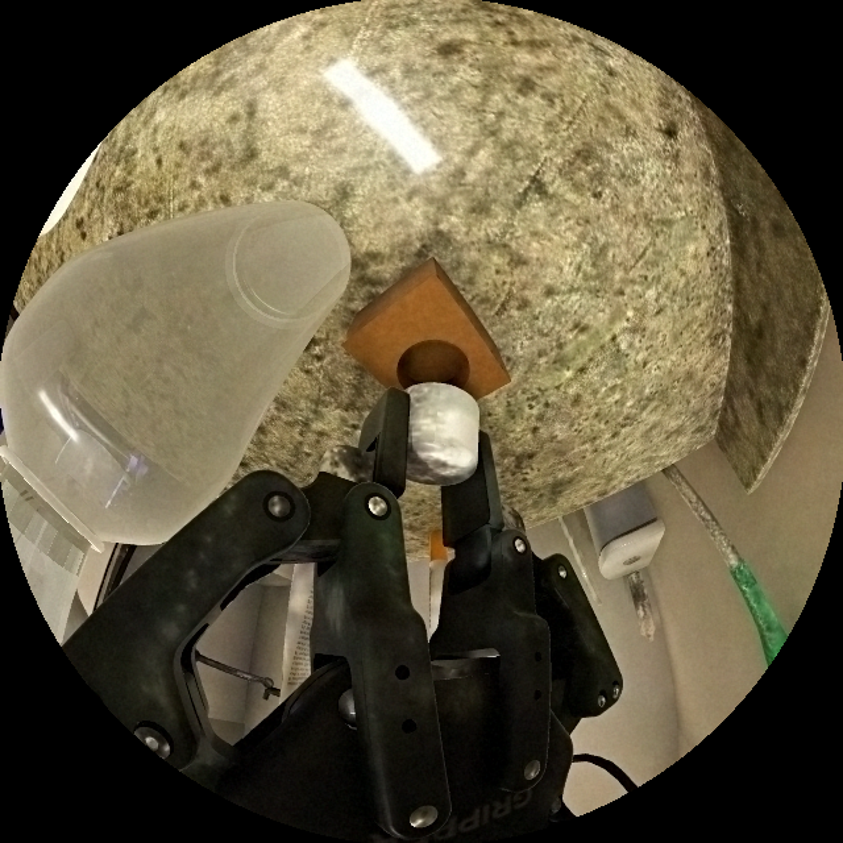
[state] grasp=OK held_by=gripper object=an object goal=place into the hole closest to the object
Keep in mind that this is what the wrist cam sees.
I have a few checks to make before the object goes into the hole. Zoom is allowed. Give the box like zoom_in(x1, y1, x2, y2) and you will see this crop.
zoom_in(290, 280, 520, 510)
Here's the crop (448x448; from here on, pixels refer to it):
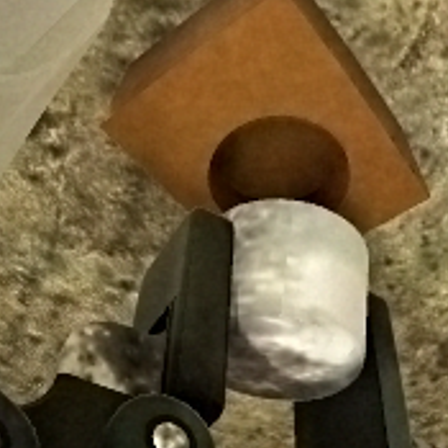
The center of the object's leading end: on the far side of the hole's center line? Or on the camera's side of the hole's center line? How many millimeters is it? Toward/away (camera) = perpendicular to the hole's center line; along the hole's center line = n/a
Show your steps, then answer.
Leading end at [286, 255], hole at [279, 179]
Gap along the axis ≈ 29.9 mm
Pushed straight in, it lands at [280, 164]
Its miss has a component of 14.8 px towards the camera
Scale that way ≈ 3.86 px/mm
Offset = 14.8 / 3.86 = 3.8 mm
Answer: camera's side, 3.8 mm
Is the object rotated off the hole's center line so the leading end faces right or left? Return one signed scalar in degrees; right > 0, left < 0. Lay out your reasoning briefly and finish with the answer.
Leading end at [286, 255]
20 mm back along its center line: [272, 357]
If it were straight, that would be at [291, 343]
The difference has a component of 19.7 px left
At about 6.53 px/mm, that's 19.7 / 6.53 = 3.0 mm
Its back end leans asin(3.0 / 20) = 9° that way, so its leading end points right
Answer: 9
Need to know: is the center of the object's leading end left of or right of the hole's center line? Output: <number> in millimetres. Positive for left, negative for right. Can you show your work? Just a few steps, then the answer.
Leading end at [286, 255], hole at [279, 179]
Gap along the axis ≈ 29.9 mm
Pushed straight in, it lands at [280, 164]
Its miss has a component of 1.8 px right
Scale that way ≈ 4.58 px/mm
Offset = 1.8 / 4.58 = 0.4 mm
Answer: -0.4
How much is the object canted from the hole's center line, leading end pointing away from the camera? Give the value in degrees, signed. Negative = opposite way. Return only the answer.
-12
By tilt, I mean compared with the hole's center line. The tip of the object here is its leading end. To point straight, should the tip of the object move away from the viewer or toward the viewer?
away
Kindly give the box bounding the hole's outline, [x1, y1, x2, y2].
[207, 115, 349, 234]
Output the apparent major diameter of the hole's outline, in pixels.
142 px
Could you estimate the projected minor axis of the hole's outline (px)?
118 px
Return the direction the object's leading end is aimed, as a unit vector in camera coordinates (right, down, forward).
[0.13, -0.81, 0.57]
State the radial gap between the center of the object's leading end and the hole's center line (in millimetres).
3.9 mm
